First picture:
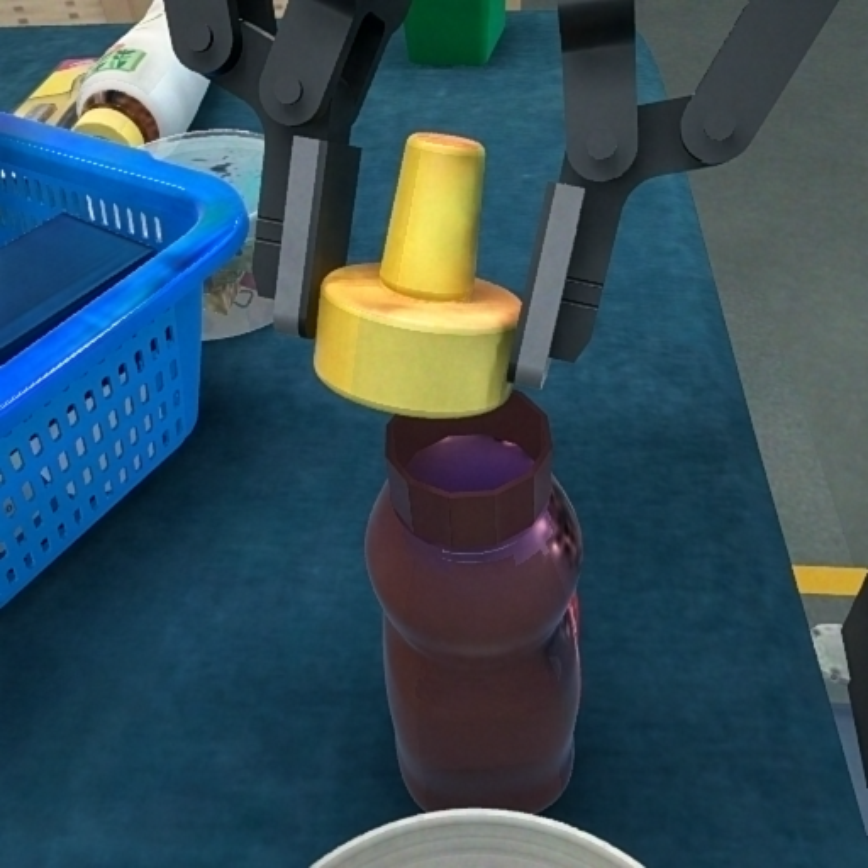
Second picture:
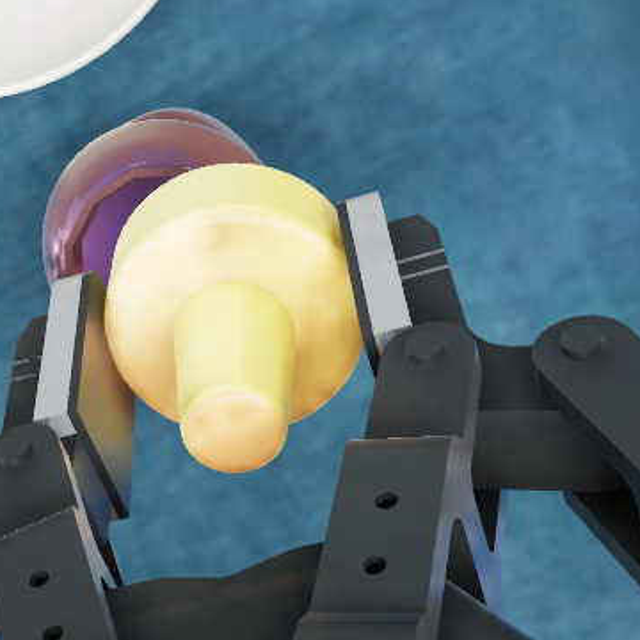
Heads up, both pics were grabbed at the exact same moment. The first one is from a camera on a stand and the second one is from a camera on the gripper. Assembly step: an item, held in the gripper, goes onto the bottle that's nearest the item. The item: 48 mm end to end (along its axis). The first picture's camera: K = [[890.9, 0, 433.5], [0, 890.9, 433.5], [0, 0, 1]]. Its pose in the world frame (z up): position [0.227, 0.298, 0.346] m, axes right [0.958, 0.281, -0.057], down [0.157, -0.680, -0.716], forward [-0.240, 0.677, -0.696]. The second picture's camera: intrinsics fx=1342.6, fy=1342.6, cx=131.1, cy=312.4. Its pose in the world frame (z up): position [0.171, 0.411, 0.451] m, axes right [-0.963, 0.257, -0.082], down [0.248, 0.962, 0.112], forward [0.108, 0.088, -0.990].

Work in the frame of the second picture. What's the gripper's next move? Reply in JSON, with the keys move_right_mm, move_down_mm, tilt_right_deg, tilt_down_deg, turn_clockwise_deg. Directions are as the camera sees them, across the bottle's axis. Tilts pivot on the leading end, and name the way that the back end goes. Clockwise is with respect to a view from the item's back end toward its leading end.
{"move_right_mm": -12.8, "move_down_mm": -0.2, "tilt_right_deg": 0, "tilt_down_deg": -23, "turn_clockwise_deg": 0}
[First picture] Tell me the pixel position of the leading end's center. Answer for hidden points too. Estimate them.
(412, 379)
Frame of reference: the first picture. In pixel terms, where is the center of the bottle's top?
(467, 435)
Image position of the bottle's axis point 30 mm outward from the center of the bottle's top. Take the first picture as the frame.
(462, 318)
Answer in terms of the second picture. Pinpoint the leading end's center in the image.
(235, 272)
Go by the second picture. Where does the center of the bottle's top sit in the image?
(162, 266)
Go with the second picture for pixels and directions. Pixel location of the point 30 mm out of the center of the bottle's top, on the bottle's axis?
(150, 281)
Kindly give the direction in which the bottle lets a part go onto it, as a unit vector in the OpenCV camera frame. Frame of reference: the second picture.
[0.08, -0.11, 0.99]
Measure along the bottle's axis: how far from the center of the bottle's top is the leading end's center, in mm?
9.9 mm
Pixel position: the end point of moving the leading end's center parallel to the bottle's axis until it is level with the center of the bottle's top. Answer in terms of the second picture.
(235, 268)
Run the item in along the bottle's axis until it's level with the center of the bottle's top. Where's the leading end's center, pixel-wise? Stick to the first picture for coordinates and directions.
(416, 414)
